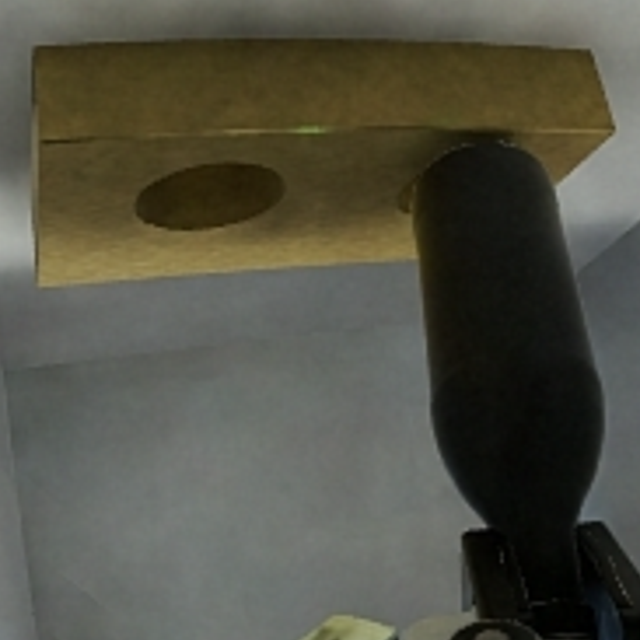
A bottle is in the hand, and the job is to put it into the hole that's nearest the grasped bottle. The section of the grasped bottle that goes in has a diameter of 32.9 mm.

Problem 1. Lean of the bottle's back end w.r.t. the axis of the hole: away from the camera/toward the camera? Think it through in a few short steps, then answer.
If it were straight, the bottle would be seen about 69° from end-on
It's seen about 42° from end-on
Its back end leans 69 - 42 = 27° toward the camera, so its leading end points away from the camera
=> Toward
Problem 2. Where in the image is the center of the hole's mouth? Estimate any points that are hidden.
[465, 188]
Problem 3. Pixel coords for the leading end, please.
[481, 194]
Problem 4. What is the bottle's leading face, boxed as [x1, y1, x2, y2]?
[410, 138, 551, 246]
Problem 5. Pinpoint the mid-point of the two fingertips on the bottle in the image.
[532, 573]
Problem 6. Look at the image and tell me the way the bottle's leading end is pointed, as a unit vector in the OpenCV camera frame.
[-0.01, -0.81, 0.59]
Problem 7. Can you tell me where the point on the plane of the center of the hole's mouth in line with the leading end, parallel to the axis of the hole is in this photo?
[471, 154]
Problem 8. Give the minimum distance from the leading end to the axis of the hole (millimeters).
19.9 mm
